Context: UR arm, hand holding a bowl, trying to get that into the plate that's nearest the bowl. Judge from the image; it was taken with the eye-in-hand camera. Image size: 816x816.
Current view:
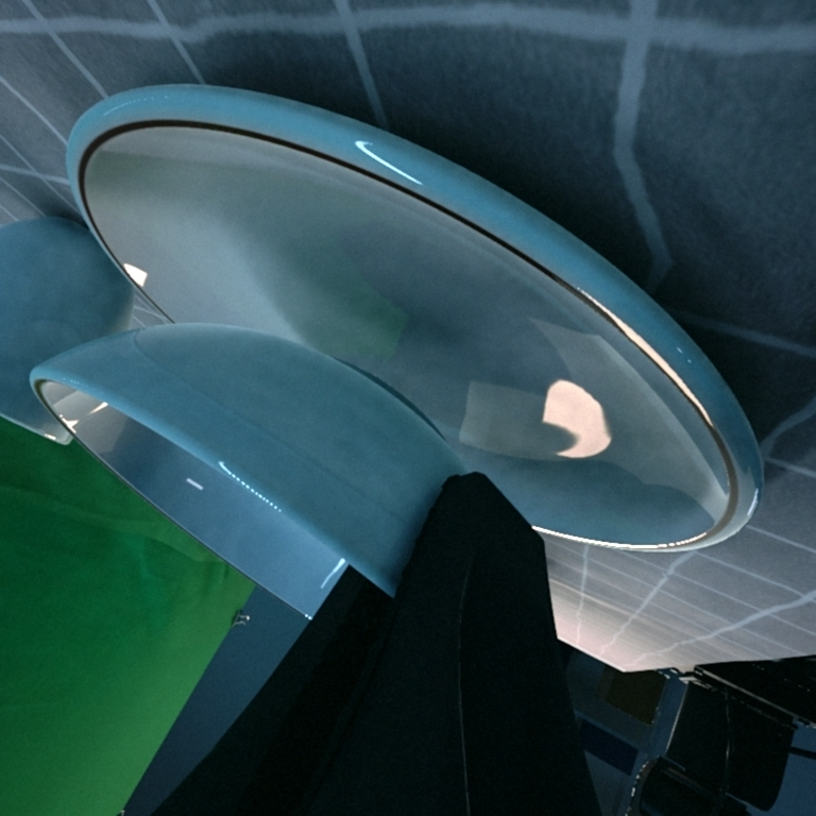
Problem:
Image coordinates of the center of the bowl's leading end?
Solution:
(368,427)
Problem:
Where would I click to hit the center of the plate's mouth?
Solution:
(384,400)
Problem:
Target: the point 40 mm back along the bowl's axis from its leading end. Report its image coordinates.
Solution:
(278,550)
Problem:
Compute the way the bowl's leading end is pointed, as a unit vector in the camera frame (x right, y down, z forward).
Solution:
[0.51, -0.72, 0.47]
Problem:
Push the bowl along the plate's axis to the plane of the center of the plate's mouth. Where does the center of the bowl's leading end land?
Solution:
(383,399)
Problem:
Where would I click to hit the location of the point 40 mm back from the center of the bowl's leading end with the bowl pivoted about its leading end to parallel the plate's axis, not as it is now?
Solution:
(293,561)
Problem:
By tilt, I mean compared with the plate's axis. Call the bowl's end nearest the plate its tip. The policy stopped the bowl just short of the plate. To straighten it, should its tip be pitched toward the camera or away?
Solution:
Its tip should be pitched toward the camera.
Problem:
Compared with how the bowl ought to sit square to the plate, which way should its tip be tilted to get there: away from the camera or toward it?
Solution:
Toward it
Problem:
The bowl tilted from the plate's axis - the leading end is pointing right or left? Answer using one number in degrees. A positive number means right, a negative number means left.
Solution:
+7
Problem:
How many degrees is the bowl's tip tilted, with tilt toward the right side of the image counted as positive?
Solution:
7°
